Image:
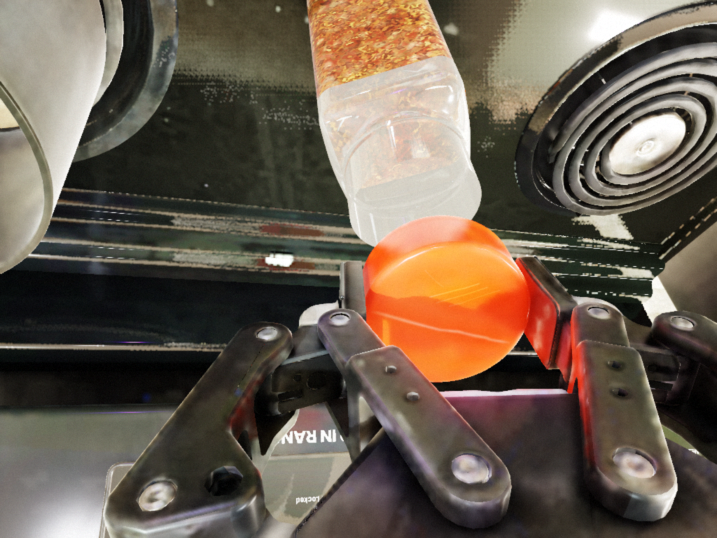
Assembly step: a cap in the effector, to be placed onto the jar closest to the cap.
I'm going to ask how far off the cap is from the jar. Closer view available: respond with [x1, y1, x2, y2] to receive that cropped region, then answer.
[250, 20, 580, 350]
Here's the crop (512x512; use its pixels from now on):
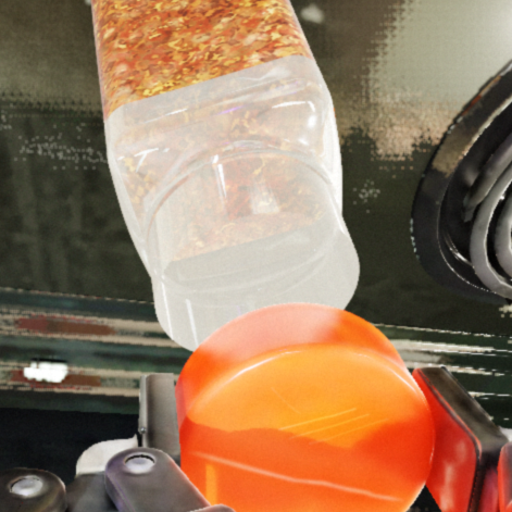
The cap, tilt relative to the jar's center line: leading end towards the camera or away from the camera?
Away
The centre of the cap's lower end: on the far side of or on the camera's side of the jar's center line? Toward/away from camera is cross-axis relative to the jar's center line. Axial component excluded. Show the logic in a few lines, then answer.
Leading end at [288, 411], jar at [257, 294]
Gap along the axis ≈ 27.3 mm
Pushed straight on, it lands at [265, 324]
Its miss has a component of 31.3 px away from the camera
Scale that way ≈ 2.61 px/mm
Offset = 31.3 / 2.61 = 12.0 mm
Answer: Far side
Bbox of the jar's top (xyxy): [155, 212, 359, 359]
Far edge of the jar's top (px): [272, 354]
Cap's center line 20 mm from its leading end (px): [304, 460]
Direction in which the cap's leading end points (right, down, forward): [-0.03, -0.49, 0.87]
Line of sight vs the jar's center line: 48°
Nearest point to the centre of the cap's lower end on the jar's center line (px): [279, 383]
